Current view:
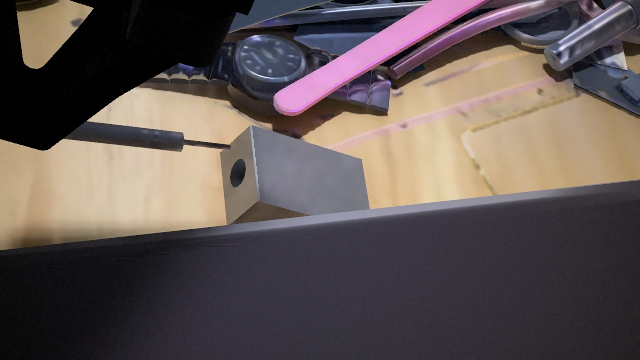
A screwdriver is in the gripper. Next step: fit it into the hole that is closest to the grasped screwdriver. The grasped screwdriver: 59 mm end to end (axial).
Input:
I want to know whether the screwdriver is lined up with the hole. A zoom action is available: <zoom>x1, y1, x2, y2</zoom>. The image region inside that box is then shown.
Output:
<zoom>100, 80, 260, 240</zoom>
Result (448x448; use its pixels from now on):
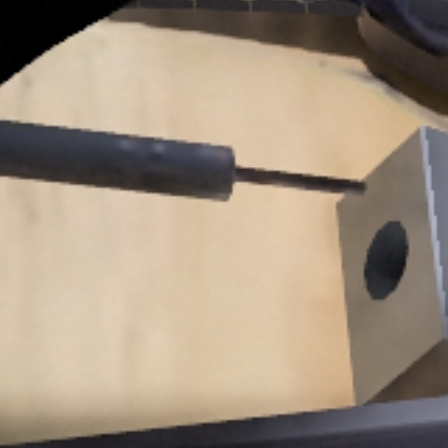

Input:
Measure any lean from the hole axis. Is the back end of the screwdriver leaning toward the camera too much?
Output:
No

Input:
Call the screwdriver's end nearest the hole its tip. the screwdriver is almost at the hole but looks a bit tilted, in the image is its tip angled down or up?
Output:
its tip is angled up.

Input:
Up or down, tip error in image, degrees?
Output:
Up 9°
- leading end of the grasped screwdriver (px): (363, 188)
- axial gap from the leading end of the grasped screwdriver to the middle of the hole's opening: 1.4 mm
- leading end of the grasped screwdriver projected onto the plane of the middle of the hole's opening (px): (374, 192)

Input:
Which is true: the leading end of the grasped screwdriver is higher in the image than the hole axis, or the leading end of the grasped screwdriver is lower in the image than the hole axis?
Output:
higher

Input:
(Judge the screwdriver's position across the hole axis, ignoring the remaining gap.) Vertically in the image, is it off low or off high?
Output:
High

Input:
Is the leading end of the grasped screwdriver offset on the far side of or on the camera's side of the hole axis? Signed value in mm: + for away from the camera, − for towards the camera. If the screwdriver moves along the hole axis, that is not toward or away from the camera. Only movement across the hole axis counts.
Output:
6.0

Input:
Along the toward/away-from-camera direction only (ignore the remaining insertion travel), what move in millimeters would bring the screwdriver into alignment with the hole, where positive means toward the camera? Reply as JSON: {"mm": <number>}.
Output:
{"mm": 6.0}
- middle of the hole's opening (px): (385, 260)
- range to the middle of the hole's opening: 36.4 cm
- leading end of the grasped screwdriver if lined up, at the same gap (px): (374, 257)
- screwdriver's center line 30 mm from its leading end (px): (76, 156)
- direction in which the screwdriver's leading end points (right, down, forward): [0.92, 0.10, 0.38]
